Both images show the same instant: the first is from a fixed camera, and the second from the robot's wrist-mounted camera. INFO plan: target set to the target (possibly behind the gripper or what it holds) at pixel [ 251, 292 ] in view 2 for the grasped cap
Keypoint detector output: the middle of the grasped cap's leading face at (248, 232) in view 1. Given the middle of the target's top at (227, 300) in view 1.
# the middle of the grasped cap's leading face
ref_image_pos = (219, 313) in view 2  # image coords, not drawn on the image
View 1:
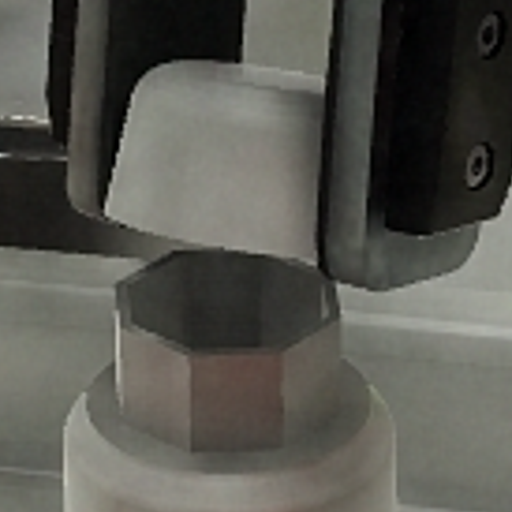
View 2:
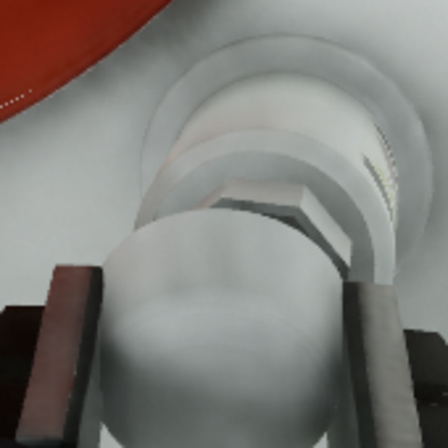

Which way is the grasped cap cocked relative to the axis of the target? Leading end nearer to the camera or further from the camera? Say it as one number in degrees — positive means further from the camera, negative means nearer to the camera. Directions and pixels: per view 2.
-20

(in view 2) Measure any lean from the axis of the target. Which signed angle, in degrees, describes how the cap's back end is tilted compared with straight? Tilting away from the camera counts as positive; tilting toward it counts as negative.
+20°

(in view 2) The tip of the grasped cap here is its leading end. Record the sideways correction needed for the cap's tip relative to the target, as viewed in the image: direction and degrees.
Right, 10°

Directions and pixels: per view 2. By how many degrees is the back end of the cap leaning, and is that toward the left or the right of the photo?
10°, toward the right.
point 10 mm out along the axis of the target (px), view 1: (225, 220)
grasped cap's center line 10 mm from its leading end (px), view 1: (261, 142)
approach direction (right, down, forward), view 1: [0.02, 0.90, 0.44]
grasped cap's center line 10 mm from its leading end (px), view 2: (216, 367)
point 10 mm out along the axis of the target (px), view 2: (244, 316)
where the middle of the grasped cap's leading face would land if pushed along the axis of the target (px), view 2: (227, 290)
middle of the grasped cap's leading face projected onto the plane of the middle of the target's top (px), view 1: (249, 309)

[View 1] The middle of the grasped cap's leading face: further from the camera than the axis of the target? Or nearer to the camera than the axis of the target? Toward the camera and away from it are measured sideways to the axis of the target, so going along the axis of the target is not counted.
nearer

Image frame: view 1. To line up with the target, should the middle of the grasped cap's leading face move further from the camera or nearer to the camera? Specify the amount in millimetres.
2.0 mm further

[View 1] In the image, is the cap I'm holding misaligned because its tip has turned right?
No

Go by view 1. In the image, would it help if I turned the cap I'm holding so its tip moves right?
Yes
